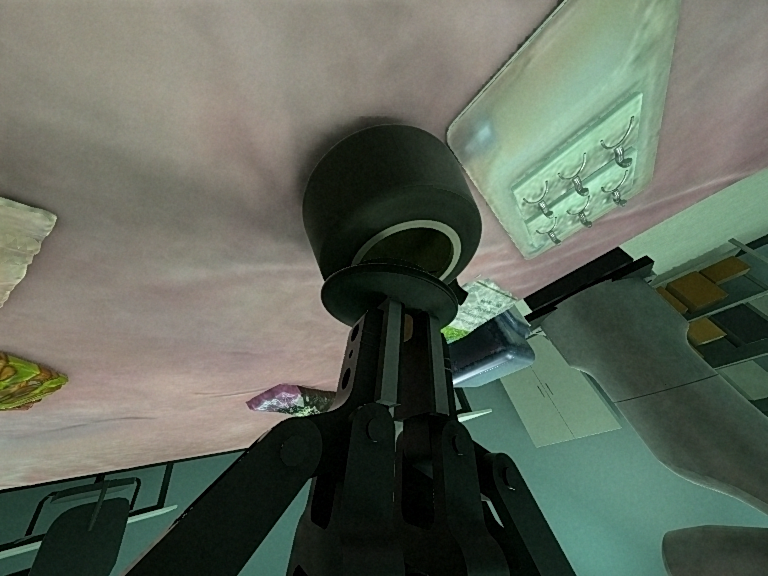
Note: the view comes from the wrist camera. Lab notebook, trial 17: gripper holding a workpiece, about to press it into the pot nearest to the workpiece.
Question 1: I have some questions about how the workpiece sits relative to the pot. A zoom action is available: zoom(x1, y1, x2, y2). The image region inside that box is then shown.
zoom(270, 140, 520, 390)
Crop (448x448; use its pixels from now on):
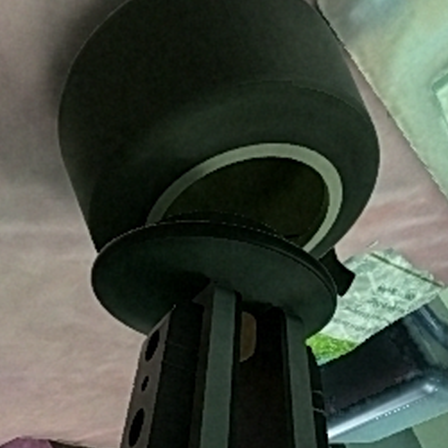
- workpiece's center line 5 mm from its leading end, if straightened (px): [221, 277]
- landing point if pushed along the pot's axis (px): [207, 235]
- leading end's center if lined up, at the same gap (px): [255, 256]
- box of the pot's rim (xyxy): [157, 156, 329, 282]
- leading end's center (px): [216, 262]
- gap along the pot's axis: 9.9 mm
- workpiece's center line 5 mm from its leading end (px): [214, 278]
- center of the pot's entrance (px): [244, 229]
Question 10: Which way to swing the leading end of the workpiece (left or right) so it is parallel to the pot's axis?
left
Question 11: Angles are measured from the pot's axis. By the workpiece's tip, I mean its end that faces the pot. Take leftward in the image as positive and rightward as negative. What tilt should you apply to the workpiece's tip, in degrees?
21°
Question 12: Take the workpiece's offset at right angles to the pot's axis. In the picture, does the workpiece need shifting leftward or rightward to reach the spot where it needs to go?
It needs shifting rightward.
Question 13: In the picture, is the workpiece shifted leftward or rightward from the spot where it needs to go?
It's shifted leftward.
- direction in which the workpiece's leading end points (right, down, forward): [0.12, -0.83, 0.55]
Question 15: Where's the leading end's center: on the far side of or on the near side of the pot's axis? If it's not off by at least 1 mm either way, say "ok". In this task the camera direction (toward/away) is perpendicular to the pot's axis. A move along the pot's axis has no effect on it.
near side
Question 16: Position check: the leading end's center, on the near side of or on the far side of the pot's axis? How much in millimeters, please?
near side, 3.6 mm
